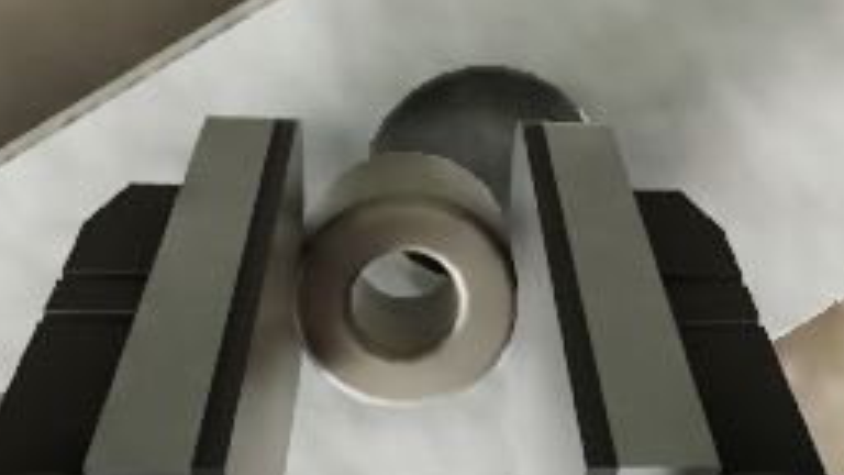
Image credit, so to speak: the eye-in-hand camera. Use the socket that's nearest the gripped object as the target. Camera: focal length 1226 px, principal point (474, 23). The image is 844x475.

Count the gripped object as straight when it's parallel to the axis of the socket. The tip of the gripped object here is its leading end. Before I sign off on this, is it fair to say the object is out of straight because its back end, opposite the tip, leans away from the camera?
Yes
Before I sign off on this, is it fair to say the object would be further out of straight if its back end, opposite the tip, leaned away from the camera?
Yes
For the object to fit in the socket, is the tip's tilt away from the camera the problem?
No
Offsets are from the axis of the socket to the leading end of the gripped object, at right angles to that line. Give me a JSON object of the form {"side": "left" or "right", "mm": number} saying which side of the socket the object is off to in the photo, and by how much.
{"side": "left", "mm": 7}
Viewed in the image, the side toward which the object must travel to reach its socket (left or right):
Right
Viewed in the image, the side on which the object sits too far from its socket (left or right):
Left
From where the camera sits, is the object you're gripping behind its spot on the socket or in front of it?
Behind
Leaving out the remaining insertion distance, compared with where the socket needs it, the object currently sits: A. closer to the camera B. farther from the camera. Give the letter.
B
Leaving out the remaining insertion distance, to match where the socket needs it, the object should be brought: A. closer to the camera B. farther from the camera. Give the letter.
A
